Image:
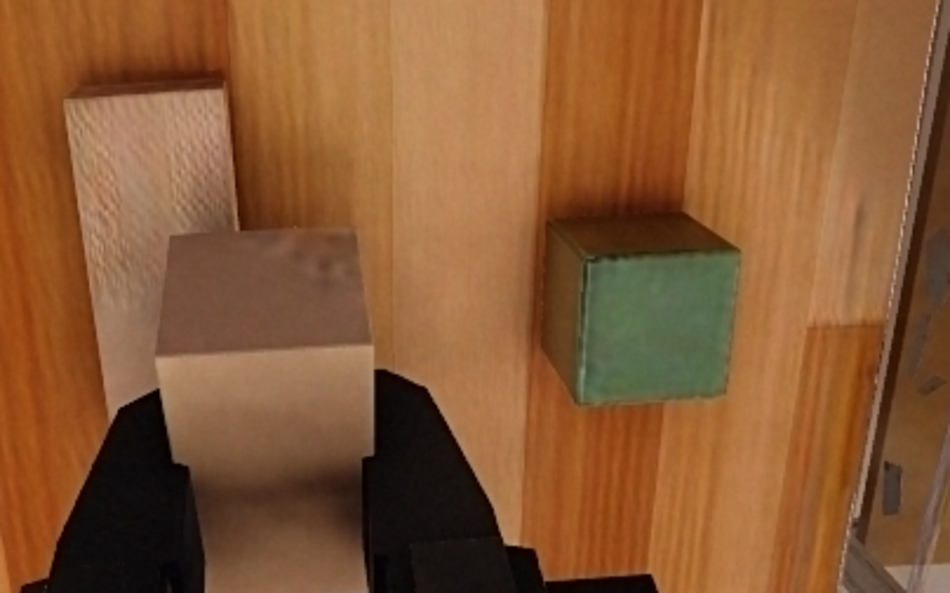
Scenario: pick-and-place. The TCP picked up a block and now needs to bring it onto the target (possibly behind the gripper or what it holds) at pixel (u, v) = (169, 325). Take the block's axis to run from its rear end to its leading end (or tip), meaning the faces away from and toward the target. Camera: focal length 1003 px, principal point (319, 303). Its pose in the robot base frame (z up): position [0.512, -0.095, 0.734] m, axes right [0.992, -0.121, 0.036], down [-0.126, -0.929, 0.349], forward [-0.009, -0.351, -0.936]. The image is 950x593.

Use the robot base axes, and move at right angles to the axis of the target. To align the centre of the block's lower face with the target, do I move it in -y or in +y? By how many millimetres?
+y, 2.2 mm
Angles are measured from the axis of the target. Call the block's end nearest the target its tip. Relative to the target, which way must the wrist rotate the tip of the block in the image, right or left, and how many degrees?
Right, 3.8 degrees
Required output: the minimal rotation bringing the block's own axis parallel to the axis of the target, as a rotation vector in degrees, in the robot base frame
[-18, 1, 0]
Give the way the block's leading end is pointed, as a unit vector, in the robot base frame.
[0.02, 0.30, -0.95]
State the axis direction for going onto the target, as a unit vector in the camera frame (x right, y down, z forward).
[-0.04, -0.35, 0.94]
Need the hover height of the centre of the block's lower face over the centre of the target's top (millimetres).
24.6 mm
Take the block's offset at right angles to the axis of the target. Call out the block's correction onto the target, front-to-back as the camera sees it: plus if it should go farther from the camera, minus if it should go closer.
+3.9 mm
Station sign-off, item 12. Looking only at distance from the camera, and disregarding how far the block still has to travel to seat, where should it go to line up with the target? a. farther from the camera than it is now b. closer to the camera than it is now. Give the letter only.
a
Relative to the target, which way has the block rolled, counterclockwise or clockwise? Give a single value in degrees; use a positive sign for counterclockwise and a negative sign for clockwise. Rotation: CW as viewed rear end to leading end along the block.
-0.3
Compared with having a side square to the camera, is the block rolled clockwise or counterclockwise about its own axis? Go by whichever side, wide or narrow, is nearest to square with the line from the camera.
Counterclockwise
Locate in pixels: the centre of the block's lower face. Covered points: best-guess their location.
(275, 373)
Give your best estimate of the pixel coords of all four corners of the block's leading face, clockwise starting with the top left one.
(168, 232), (356, 221), (360, 486), (209, 496)
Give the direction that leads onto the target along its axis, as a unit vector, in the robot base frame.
[0.00, 0.00, -1.00]
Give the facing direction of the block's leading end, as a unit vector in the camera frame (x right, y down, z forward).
[-0.05, -0.62, 0.78]
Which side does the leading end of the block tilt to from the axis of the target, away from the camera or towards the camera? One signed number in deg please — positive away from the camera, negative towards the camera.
-17.4
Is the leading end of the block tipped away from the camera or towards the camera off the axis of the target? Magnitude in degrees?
Towards, 17.4°
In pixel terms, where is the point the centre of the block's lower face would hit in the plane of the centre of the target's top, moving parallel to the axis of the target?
(275, 322)
